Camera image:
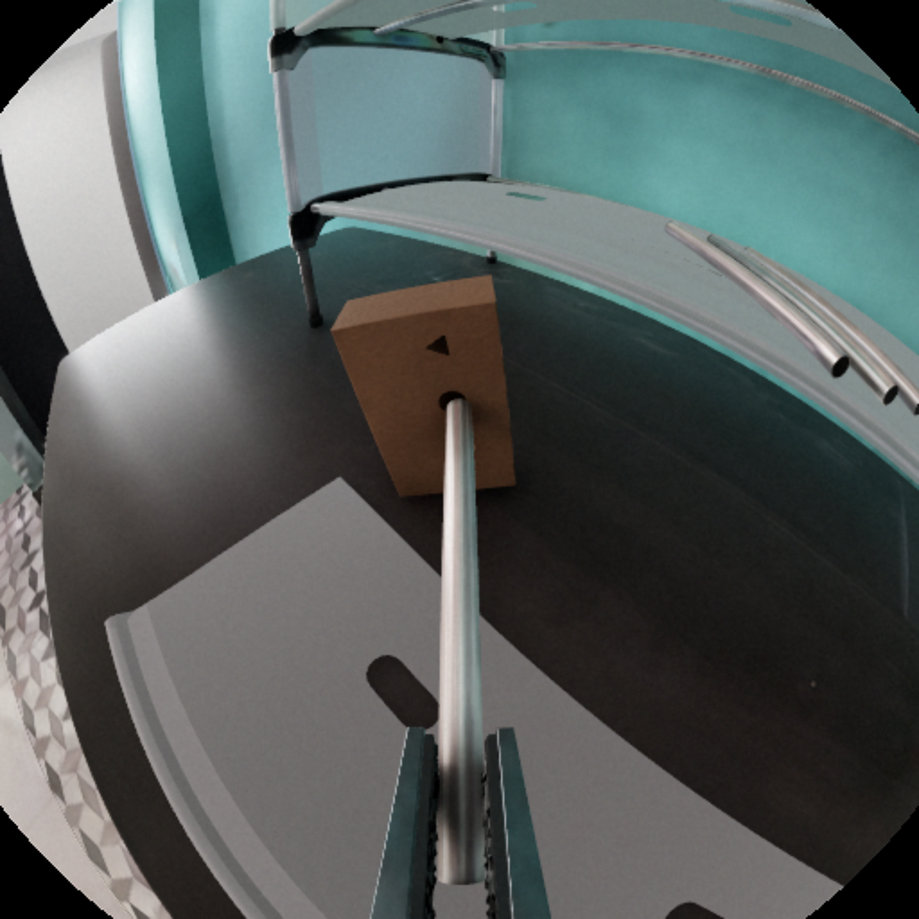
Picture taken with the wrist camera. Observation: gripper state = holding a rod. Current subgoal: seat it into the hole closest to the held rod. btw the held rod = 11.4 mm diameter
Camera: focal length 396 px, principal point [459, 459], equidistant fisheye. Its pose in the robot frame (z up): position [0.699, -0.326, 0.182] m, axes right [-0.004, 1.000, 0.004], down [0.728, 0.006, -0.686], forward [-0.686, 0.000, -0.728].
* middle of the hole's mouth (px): [452, 402]
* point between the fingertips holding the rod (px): [460, 757]
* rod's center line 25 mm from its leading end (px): [459, 446]
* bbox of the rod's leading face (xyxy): [446, 398, 471, 418]
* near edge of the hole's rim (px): [452, 390]
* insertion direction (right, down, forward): [0.00, -0.73, 0.69]
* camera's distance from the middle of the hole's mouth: 18.0 cm
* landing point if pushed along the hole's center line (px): [459, 407]
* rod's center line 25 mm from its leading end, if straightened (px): [459, 447]

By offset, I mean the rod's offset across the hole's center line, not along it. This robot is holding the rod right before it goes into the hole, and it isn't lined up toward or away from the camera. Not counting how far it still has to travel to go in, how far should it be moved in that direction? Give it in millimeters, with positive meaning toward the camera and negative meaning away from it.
+2.8 mm

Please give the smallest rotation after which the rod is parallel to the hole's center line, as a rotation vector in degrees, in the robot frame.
[0, 1, 0]

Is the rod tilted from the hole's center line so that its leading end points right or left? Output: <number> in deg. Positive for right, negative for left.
0

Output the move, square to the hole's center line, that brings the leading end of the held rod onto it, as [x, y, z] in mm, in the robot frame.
[0.0, -3.1, 2.8]

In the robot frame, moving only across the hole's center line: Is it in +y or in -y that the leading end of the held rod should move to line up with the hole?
-y

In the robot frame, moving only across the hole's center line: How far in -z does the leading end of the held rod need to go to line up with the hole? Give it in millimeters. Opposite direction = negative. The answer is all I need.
-2.8

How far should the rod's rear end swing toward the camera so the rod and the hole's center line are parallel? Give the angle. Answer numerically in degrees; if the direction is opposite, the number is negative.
-1

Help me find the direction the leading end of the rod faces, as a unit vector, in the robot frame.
[-1.00, -0.01, -0.02]
